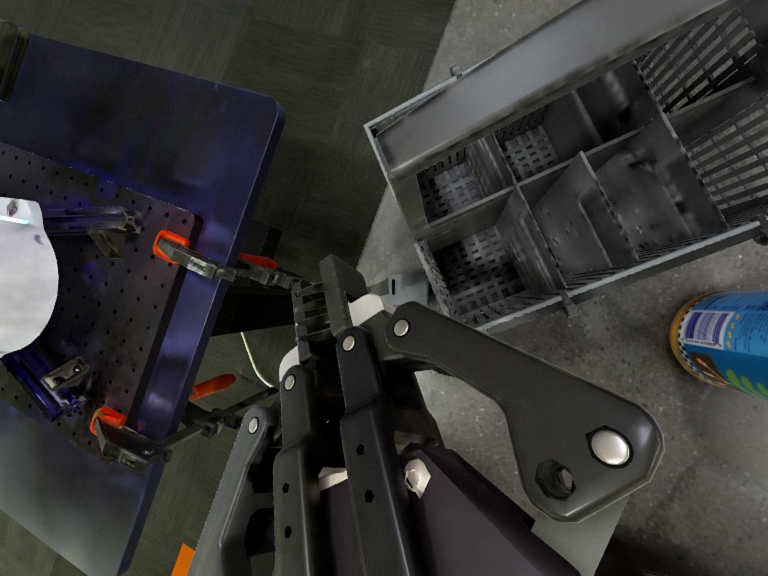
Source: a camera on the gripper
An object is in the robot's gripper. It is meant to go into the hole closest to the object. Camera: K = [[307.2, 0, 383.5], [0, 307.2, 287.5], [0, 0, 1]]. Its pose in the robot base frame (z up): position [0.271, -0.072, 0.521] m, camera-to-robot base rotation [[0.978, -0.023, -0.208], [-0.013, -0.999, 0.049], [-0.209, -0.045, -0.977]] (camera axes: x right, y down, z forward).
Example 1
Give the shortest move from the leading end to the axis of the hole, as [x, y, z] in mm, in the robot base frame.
[-0.4, 0.5, 0.0]
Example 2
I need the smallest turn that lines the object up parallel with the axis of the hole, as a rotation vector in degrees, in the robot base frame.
[-6, -2, 0]
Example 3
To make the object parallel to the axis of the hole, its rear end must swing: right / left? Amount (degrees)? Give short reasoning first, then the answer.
Leading end at (387, 285)
50 mm back along its center line: (375, 289)
If it were straight, that would be at (373, 282)
The difference has a component of 2.2 px right
At about 1.42 px/mm, that's 2.2 / 1.42 = 1.5 mm
Its rear end leans asin(1.5 / 50) = 2° that way, so its leading end points left
Answer: left, 2°
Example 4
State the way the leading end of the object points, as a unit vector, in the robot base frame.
[-0.03, 0.10, -0.99]
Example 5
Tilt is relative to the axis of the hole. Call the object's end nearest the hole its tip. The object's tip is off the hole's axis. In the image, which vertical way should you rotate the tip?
Down
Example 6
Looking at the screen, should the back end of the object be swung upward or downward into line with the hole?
upward
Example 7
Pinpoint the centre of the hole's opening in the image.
(393, 287)
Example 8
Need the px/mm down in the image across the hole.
1.1
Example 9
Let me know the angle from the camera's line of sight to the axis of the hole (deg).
11°
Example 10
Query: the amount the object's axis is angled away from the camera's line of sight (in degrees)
10°
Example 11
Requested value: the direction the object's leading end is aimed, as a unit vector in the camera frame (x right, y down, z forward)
[0.18, -0.06, 0.98]
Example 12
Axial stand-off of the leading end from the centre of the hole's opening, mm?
Can't tell exactly from nearly end-on: probably 22 to 51 mm. A look from the side would help.
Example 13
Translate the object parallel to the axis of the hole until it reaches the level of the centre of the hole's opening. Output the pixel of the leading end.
(393, 287)
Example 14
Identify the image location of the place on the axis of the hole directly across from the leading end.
(387, 285)
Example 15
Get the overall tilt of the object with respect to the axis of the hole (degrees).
6°
